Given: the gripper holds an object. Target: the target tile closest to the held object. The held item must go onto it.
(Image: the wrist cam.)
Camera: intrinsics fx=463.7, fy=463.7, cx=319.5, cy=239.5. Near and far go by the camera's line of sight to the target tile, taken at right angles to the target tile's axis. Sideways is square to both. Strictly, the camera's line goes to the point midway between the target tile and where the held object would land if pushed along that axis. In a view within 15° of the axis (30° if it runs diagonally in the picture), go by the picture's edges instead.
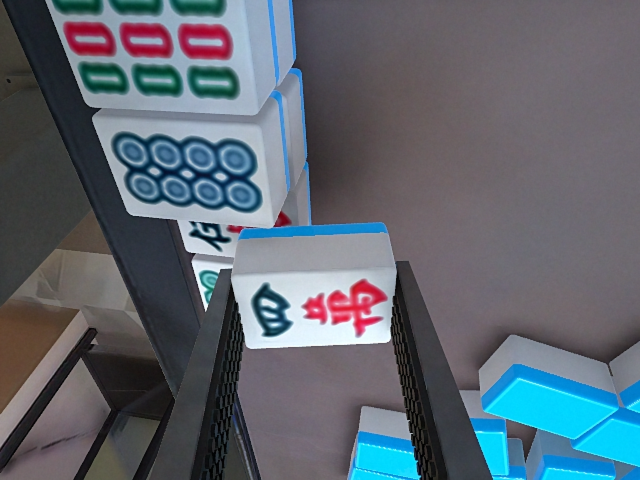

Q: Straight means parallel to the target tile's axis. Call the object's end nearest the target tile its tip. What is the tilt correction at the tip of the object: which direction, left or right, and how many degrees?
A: Right, 11°
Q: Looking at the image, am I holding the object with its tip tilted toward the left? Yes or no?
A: Yes
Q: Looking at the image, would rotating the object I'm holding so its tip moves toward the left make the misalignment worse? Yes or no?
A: Yes
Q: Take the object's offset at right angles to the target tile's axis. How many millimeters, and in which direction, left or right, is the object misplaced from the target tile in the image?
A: 33 mm, right
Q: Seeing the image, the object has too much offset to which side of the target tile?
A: The right
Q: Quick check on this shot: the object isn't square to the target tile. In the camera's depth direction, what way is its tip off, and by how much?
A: Away from the camera, 6°
